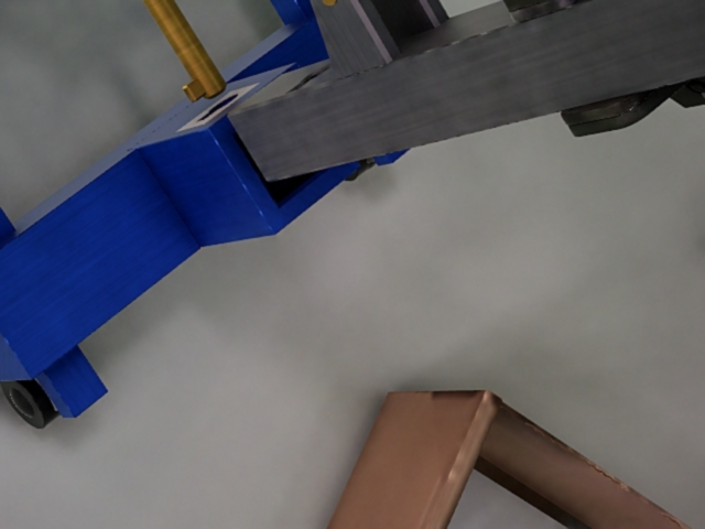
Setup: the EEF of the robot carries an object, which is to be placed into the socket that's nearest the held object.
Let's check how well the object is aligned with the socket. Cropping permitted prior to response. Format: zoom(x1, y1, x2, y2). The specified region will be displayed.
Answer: zoom(40, 0, 440, 400)
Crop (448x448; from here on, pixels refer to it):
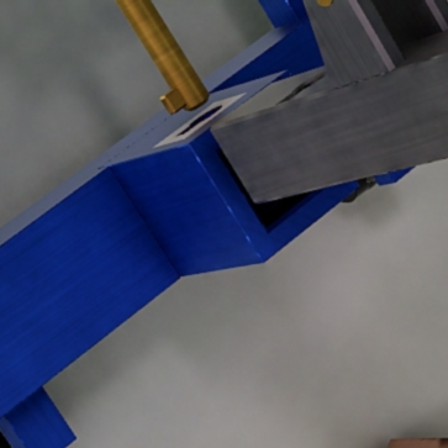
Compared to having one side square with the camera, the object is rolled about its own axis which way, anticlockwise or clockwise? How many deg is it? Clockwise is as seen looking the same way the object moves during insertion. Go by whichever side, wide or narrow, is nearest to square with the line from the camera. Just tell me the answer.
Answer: 17° anticlockwise
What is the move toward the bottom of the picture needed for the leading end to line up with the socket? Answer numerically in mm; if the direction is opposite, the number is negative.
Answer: 5
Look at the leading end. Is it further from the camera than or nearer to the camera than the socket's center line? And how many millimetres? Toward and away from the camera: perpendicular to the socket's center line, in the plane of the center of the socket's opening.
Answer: 9 mm nearer
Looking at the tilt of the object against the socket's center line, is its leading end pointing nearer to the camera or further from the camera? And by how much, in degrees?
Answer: 1° nearer
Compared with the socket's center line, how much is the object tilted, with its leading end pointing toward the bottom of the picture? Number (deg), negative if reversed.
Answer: 1
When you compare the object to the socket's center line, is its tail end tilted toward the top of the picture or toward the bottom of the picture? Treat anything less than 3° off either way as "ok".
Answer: ok
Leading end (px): (263, 143)
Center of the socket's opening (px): (276, 165)
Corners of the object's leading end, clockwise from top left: (206, 128), (271, 82), (317, 158), (254, 206)
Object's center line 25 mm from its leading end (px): (321, 126)
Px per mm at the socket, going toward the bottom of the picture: 4.4
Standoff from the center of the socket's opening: 11 mm
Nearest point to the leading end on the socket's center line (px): (301, 159)
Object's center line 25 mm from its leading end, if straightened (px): (321, 128)
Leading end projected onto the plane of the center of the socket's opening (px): (238, 150)
